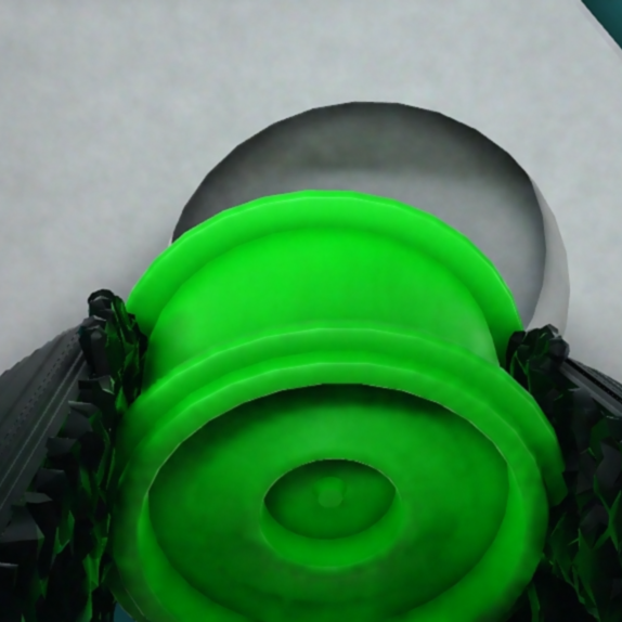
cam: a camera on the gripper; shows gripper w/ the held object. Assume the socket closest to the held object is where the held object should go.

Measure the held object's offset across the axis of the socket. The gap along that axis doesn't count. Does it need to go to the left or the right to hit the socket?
right

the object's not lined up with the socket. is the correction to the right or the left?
to the right

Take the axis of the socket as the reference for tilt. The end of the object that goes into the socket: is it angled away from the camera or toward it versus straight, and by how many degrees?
Toward the camera, 13°

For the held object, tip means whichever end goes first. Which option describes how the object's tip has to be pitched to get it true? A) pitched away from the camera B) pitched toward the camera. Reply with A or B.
A
